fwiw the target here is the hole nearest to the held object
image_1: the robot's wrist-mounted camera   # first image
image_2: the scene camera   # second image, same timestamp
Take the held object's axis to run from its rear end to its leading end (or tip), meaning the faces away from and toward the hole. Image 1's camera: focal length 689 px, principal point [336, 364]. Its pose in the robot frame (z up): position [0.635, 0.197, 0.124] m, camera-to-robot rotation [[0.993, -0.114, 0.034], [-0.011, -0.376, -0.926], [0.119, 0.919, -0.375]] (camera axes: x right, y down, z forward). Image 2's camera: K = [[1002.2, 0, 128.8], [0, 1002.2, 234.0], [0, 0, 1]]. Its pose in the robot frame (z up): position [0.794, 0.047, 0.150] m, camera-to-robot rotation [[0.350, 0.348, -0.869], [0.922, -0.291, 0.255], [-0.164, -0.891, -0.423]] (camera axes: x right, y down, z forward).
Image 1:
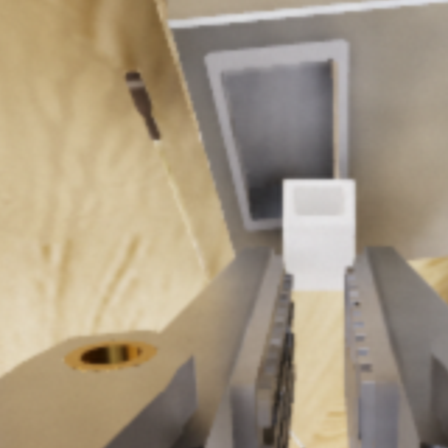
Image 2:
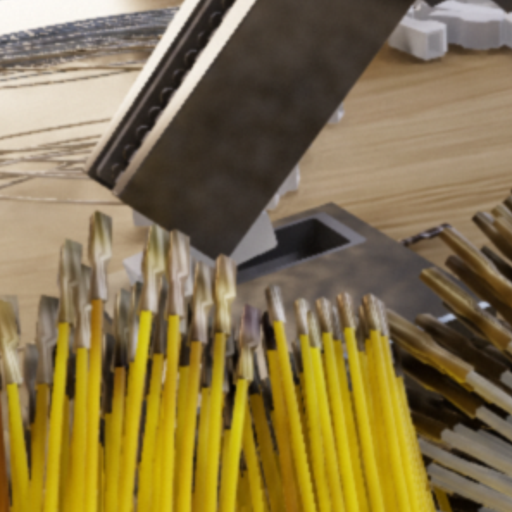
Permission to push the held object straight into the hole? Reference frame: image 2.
No. Tilt the held object's rear end 10° to the right and 3° nearer to the camera, pivoting on its leading end. Move the held object 11.2 mm to the right and 8.5 mm further from the camera. Then slide it straight in.
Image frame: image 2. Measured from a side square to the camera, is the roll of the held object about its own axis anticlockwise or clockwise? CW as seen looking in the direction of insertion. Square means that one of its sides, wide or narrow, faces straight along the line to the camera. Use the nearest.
anticlockwise
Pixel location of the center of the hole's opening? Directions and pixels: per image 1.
[288, 151]
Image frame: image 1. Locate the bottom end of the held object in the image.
[318, 220]
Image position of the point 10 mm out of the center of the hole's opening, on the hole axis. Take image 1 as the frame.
[295, 212]
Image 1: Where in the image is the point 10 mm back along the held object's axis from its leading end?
[319, 281]
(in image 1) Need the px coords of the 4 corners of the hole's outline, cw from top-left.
[218, 71], [337, 59], [339, 211], [251, 220]
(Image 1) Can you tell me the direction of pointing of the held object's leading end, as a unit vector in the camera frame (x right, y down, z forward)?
[-0.01, -0.97, 0.24]
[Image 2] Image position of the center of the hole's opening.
[263, 252]
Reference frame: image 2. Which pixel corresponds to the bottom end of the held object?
[205, 268]
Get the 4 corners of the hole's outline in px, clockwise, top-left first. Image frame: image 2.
[175, 262], [314, 217], [352, 242], [205, 291]
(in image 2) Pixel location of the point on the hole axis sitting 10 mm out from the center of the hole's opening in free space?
[257, 206]
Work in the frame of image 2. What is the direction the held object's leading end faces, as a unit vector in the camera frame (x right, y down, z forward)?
[0.33, 0.87, 0.36]
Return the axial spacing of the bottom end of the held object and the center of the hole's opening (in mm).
2.6
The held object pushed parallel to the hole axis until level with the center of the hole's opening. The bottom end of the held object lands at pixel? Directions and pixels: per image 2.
[207, 281]
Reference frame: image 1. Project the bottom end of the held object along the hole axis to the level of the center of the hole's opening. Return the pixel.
[316, 206]
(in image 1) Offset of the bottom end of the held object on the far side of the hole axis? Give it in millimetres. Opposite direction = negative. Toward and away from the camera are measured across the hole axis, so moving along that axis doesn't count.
13.7
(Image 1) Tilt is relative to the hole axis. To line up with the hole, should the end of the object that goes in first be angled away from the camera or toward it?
away
